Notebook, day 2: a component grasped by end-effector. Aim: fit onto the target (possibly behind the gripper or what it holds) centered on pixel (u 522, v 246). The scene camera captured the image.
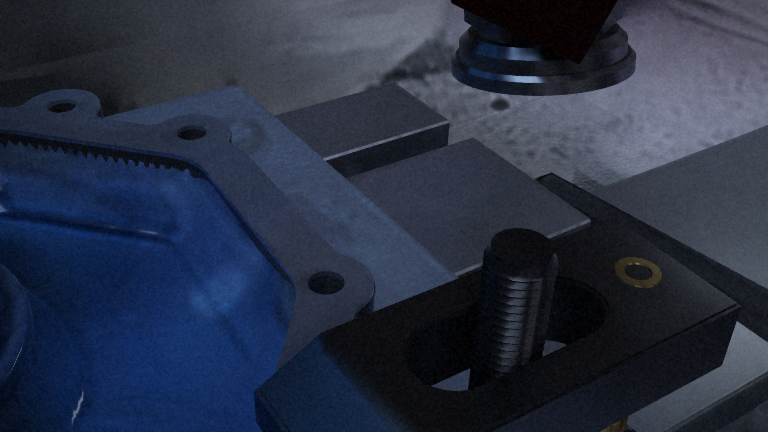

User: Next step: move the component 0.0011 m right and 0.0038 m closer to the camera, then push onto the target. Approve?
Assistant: No. Swing the component's top 7.1° right and 8.0° closer to the camera, pivoting on its lower end. Then make that move, and guide it straight on.
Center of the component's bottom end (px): [542, 67]
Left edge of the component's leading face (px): [452, 67]
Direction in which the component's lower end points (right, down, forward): [0.06, 0.90, 0.43]
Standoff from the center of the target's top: 0.0366 m
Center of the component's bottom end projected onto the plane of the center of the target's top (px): [518, 234]
